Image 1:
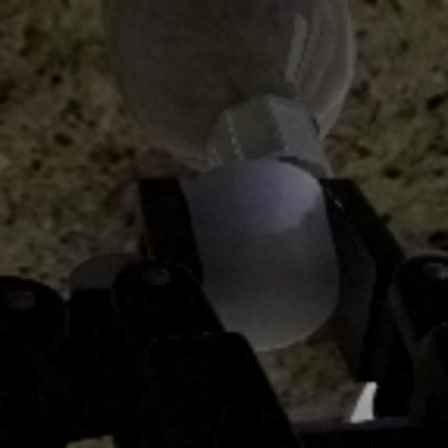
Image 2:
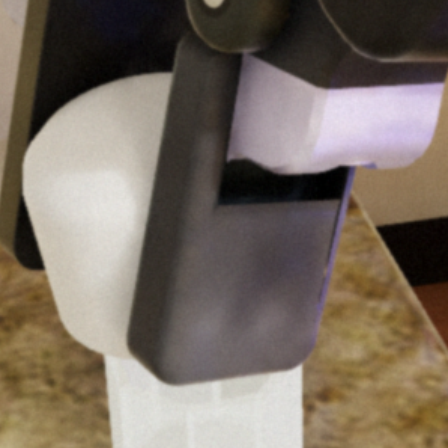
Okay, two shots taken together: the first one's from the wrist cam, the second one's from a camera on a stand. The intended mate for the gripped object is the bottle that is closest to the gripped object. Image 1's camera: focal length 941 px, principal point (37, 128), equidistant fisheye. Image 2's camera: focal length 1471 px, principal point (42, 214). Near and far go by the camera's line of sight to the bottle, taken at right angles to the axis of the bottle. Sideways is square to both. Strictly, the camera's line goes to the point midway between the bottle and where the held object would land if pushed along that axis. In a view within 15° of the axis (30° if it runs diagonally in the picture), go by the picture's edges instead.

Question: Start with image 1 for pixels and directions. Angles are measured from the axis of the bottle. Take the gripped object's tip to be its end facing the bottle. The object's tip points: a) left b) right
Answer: b
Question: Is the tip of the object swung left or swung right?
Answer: It's swung right.
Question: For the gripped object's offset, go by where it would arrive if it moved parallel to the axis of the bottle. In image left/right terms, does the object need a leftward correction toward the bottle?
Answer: No
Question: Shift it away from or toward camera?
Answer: Away
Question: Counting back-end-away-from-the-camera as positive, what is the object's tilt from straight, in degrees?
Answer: 8 degrees
